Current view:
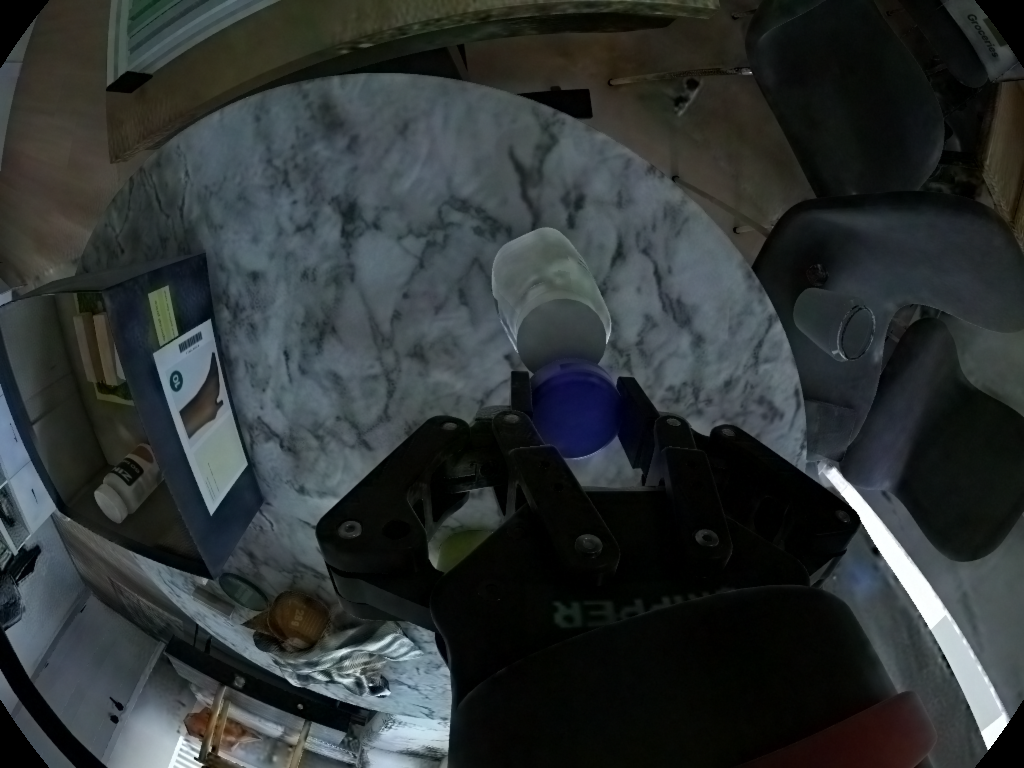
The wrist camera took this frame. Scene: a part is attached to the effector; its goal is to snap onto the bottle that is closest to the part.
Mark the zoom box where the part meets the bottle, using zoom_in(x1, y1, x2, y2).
zoom_in(430, 240, 760, 570)
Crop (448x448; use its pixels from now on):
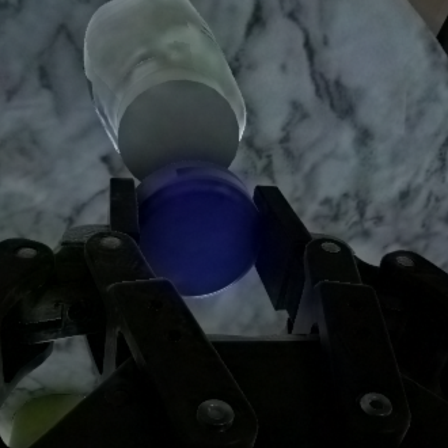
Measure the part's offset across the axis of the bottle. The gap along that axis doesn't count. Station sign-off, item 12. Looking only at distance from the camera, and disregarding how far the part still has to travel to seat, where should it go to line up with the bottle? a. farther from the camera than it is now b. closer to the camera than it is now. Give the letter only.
b
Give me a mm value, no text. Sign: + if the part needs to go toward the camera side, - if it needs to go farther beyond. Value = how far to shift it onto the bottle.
25.1
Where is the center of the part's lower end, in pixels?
(189, 218)
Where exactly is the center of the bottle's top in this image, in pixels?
(179, 138)
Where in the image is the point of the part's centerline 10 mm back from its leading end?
(193, 234)
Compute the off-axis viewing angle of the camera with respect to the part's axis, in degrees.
29.3
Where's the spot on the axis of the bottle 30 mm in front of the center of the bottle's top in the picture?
(191, 180)
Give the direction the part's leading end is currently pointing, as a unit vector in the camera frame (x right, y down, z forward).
[0.00, -0.44, 0.90]
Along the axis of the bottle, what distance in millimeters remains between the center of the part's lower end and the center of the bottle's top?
2.8 mm
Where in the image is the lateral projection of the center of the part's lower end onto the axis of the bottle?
(180, 141)
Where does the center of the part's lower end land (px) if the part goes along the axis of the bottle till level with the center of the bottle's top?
(188, 213)
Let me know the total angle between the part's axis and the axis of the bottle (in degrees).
0.7
